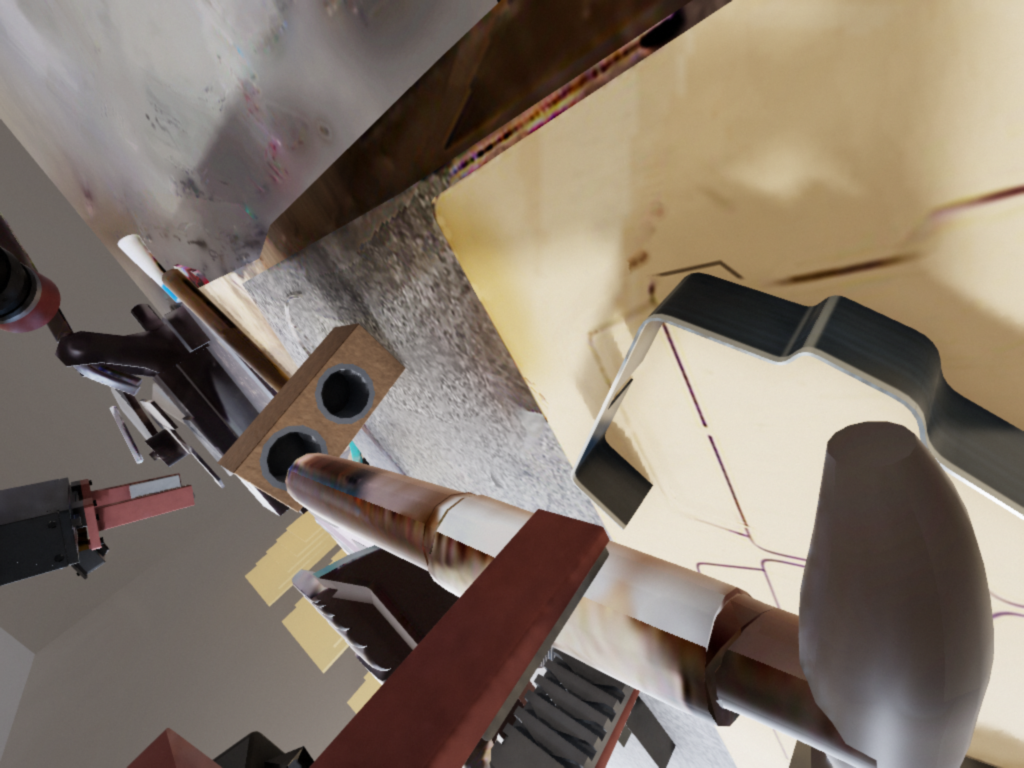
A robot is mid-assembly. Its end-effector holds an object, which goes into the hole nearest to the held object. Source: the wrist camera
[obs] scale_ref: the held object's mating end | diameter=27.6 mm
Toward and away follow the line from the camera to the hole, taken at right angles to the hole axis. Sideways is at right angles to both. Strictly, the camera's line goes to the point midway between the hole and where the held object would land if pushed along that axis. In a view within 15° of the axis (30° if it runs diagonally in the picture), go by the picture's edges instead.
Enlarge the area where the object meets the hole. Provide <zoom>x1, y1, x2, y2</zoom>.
<zoom>200, 360, 430, 590</zoom>
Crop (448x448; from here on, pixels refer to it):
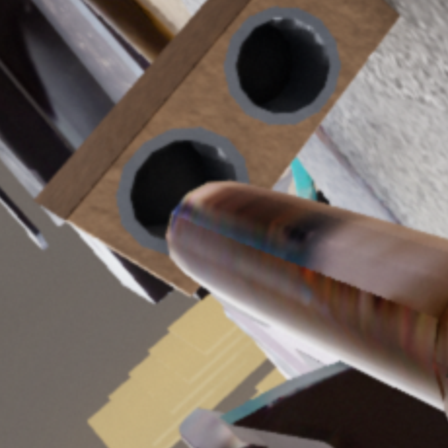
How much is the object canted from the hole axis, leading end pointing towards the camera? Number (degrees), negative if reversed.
-0.4
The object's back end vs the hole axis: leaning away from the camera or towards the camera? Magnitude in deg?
towards, 0.4°
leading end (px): (217, 229)
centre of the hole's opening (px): (186, 190)
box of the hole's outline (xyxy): [131, 139, 237, 242]
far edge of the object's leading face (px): (259, 246)
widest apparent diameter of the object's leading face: 106 px
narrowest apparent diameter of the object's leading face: 91 px
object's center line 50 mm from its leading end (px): (299, 264)
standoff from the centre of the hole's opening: 27 mm
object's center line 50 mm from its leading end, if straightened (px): (299, 266)
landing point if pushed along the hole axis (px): (181, 213)
